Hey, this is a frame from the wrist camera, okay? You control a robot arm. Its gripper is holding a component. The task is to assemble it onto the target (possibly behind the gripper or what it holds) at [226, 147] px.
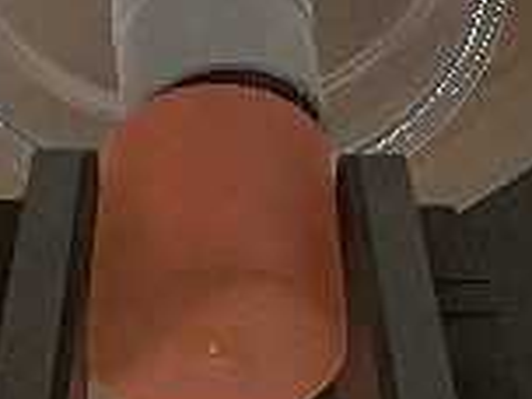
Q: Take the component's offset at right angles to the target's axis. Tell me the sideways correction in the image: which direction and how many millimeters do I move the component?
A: Right, 1.6 mm
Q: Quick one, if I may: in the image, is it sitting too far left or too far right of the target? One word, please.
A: left
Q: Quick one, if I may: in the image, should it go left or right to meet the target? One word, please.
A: right
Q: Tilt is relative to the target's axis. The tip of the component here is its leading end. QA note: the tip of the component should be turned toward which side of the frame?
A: Left
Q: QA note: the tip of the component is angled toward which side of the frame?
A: Right
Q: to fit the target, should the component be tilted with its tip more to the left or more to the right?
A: left
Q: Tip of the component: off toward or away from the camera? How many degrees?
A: Toward, 4.1°
